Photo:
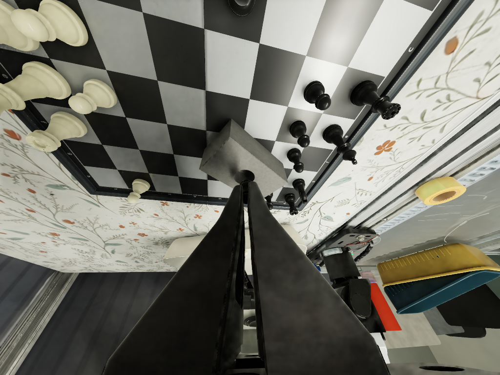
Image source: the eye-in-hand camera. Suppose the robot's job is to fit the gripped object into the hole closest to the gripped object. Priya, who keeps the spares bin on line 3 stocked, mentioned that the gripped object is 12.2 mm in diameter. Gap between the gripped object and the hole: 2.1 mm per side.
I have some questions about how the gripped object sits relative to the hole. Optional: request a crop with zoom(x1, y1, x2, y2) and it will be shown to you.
zoom(220, 150, 320, 250)
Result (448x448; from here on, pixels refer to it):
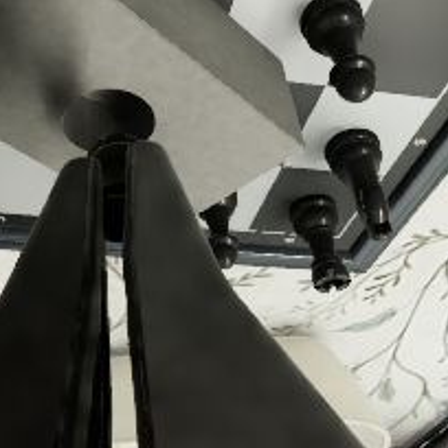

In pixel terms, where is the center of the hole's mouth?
(108, 123)

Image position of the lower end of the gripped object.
(120, 167)

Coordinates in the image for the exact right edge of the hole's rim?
(155, 122)

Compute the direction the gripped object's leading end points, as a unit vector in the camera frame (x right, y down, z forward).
[-0.01, -0.36, 0.93]

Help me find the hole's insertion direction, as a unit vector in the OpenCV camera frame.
[-0.04, -0.75, 0.66]

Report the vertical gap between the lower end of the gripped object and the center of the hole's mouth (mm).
9.9 mm

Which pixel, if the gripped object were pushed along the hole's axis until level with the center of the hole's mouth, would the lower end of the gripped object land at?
(119, 125)

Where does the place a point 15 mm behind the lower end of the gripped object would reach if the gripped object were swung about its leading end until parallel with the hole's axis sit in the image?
(123, 240)

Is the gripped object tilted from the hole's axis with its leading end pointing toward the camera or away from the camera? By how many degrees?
Away, 28 degrees

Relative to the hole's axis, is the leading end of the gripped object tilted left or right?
Right
